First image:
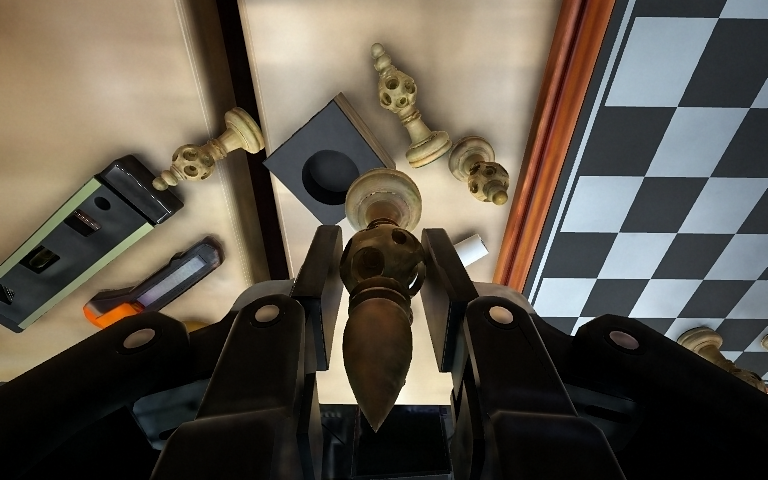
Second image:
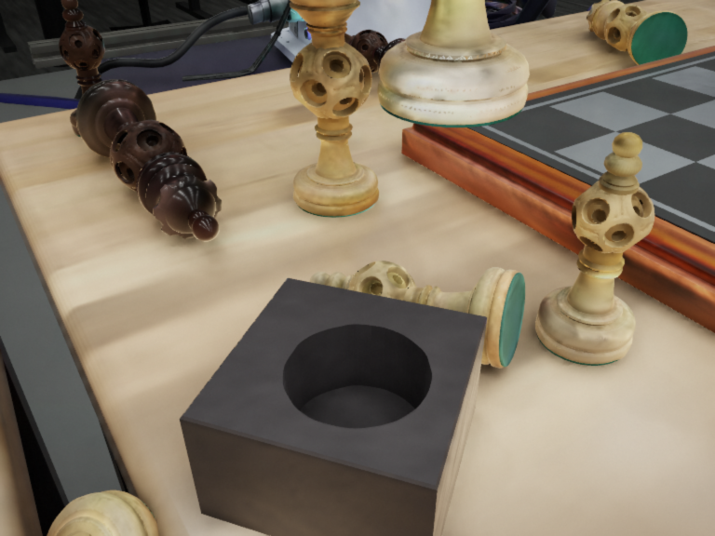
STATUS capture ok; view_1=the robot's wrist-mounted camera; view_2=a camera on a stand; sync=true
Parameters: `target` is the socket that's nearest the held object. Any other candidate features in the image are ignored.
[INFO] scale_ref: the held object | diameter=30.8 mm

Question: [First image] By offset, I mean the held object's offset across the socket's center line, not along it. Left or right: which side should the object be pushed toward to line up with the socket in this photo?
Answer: left
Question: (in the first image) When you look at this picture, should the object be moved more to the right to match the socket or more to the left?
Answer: left
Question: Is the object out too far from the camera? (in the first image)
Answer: No
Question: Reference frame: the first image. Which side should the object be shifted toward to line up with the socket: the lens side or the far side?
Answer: the far side
